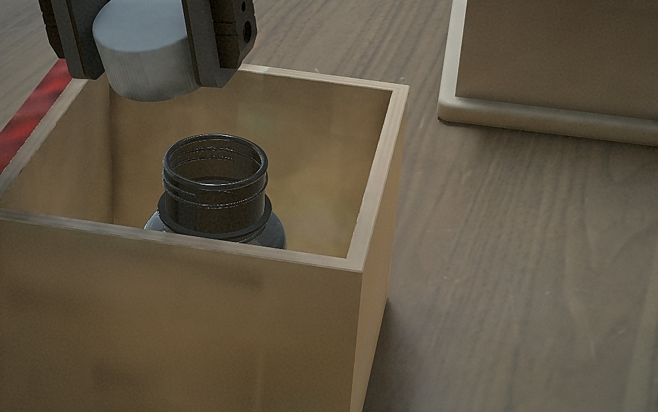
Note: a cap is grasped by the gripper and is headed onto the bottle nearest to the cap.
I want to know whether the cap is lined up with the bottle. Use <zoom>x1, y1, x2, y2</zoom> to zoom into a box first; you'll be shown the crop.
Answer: <zoom>0, 0, 380, 380</zoom>
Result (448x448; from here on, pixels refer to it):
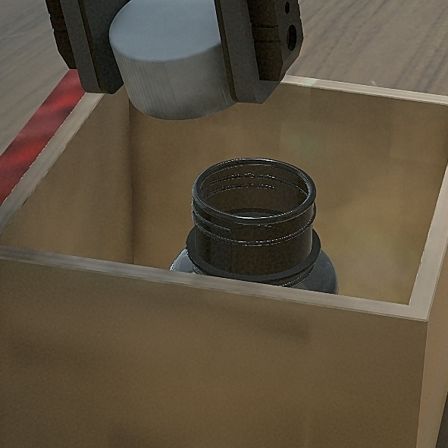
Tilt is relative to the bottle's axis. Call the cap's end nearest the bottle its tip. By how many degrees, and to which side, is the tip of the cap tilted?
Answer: 13.7° to the right
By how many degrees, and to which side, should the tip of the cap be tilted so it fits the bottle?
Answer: 13.7° to the left
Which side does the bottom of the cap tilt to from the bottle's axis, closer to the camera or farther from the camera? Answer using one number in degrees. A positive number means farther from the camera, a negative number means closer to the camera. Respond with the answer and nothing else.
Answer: 9.4
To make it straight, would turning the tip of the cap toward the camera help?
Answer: Yes
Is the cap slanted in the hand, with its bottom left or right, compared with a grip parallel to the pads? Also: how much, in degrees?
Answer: 0.1° right
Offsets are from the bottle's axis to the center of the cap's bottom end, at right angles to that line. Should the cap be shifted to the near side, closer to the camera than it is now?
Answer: Yes
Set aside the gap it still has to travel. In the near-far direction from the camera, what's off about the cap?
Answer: It's too far from the camera.
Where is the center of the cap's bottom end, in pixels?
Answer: (196, 76)
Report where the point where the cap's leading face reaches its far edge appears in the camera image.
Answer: (195, 36)
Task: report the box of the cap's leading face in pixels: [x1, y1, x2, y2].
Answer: [127, 33, 265, 120]
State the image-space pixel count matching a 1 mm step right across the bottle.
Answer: 3.8
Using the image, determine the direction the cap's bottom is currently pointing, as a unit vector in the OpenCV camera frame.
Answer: [0.16, 0.72, 0.67]
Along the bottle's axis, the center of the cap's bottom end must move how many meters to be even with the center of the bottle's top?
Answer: 0.0255 m
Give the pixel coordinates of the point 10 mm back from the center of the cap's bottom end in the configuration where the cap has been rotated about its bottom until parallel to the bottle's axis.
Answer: (196, 40)
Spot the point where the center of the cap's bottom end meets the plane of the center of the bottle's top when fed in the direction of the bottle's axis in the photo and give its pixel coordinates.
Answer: (197, 161)
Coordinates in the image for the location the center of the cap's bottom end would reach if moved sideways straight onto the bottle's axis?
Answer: (256, 100)
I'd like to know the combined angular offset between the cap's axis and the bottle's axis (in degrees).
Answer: 16.6
